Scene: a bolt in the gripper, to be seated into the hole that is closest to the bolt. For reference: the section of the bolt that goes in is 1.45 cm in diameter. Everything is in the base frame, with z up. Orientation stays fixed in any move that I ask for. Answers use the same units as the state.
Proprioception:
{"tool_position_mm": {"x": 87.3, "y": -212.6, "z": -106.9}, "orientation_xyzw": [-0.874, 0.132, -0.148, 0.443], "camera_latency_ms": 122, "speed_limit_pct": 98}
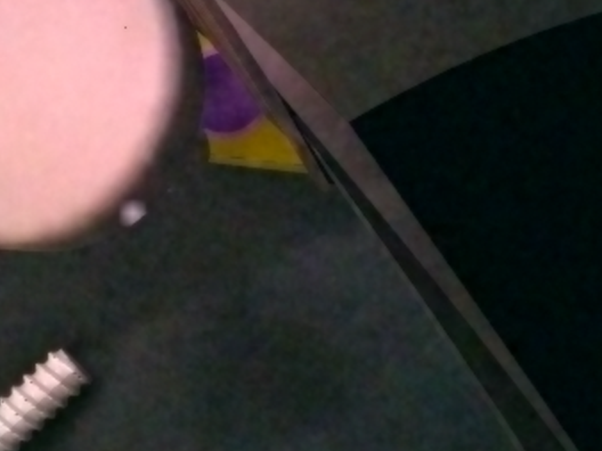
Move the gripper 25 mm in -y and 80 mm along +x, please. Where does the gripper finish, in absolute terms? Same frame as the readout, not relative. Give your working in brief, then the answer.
Now at {"x": 87.3, "y": -212.6, "z": -106.9}
Move by {"x": 80.0, "y": -25.0, "z": 0.0}
x: 87.3 + 80.0 = 167.3
y: -212.6 - 25.0 = -237.6
z: -106.9 + 0.0 = -106.9
Final answer: {"x": 167.3, "y": -237.6, "z": -106.9}
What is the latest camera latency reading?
122 ms
